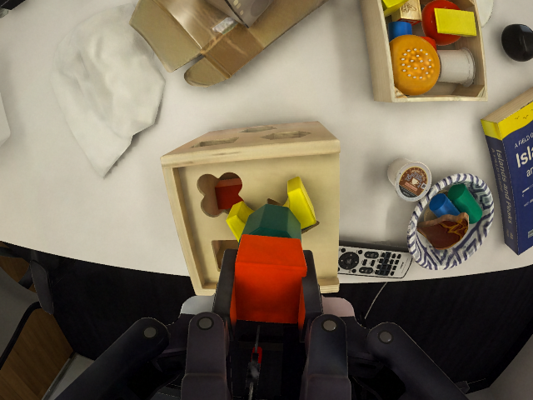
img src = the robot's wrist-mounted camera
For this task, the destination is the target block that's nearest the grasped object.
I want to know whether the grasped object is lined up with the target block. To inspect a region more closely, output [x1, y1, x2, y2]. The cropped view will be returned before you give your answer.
[200, 130, 370, 300]
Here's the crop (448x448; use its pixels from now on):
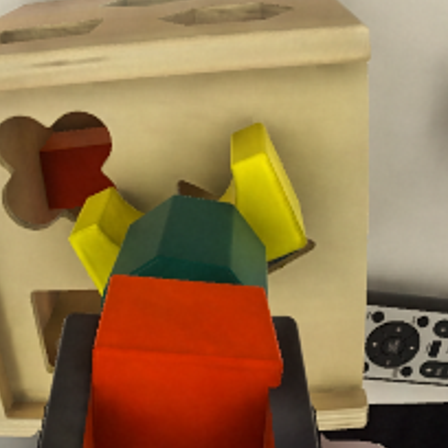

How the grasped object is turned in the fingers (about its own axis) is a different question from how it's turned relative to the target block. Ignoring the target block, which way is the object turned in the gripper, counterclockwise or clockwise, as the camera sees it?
It's turned clockwise in the gripper.

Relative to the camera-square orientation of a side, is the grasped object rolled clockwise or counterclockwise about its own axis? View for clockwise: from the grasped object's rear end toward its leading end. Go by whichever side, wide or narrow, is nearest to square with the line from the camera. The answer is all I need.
clockwise

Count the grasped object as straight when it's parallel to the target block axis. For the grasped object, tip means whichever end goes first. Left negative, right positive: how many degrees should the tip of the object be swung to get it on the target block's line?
3°

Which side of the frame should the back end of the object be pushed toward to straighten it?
Left

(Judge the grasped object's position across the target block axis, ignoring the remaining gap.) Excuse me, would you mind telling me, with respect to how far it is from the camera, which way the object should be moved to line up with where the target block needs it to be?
Farther from the camera

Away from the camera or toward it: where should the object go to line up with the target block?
Away from it

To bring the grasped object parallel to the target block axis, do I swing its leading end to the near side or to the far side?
near side

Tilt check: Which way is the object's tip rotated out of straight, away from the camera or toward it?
The tip is rotated 6° away from the camera.

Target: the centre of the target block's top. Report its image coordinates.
[180, 336]

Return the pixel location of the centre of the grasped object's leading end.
[181, 350]

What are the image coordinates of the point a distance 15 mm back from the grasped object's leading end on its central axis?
[180, 391]

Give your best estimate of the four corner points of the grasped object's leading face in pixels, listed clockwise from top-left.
[110, 272], [265, 284], [245, 419], [103, 408]

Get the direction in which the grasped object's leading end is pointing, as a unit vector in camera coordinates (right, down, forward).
[0.01, -0.27, 0.96]

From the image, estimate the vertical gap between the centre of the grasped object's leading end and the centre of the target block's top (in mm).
22.7 mm

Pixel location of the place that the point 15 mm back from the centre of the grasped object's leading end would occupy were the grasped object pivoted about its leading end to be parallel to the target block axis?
[175, 399]

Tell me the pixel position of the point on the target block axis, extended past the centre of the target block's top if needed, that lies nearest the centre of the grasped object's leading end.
[172, 399]

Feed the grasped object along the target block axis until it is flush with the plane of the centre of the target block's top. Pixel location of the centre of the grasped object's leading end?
[189, 290]

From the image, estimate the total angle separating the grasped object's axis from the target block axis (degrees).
7°
